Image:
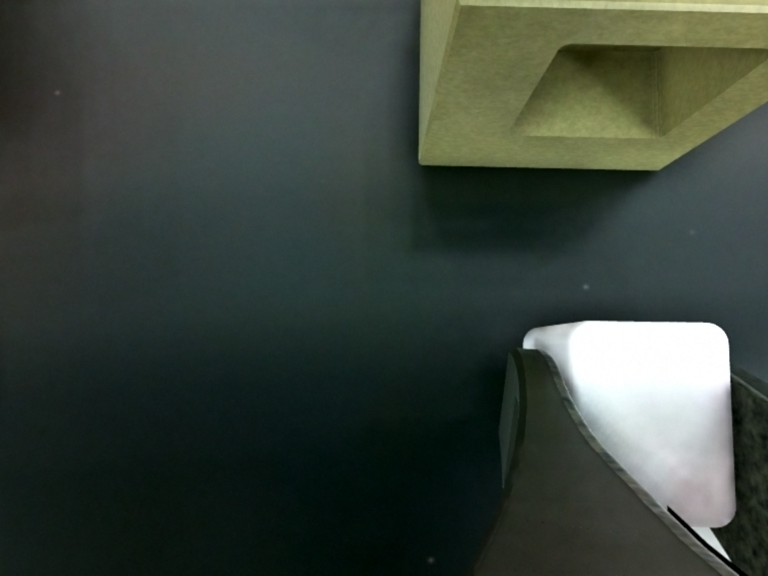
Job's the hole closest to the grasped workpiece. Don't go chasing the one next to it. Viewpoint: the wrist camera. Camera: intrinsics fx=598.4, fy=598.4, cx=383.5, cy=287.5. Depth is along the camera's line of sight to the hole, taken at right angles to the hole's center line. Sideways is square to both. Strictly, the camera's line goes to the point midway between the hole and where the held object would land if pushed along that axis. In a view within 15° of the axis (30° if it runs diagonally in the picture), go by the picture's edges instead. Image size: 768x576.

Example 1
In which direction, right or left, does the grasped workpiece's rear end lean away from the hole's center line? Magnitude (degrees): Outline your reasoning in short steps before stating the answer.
Leading end at [612, 325]
20 mm back along its center line: [615, 434]
If it were straight, that would be at [614, 434]
The difference has a component of 0.7 px right
At about 5.83 px/mm, that's 0.7 / 5.83 = 0.1 mm
Its rear end leans asin(0.1 / 20) = 0° that way
So: 0 degrees

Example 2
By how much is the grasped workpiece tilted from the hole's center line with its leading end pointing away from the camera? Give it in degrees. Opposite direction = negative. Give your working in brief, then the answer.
If it were straight, the grasped workpiece would be seen about 88° from end-on
It's seen about 88° from end-on
Its rear end leans 88 - 88 = 0°
So: 0

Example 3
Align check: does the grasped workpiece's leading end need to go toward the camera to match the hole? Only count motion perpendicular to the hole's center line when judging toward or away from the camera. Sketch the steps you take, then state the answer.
Leading end at [612, 325], hole at [619, 99]
Gap along the axis ≈ 34.3 mm
Pushed straight in, it lands at [608, 147]
Its miss has a component of 46.5 px away from the camera
Scale that way ≈ 2.01 px/mm
Offset = 46.5 / 2.01 = 23.1 mm
So: yes

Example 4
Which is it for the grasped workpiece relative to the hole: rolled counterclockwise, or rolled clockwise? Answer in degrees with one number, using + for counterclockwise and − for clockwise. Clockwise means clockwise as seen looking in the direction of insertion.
-1

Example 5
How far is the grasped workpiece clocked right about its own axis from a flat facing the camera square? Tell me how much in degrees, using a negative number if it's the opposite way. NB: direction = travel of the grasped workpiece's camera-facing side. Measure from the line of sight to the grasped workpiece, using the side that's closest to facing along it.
22

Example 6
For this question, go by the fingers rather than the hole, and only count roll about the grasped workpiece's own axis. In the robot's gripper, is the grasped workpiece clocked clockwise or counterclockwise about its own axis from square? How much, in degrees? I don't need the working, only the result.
1 degree clockwise

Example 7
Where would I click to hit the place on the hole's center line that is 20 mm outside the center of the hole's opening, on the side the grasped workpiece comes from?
[622, 225]

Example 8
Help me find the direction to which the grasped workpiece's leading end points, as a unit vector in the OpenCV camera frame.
[0.01, -0.99, 0.10]
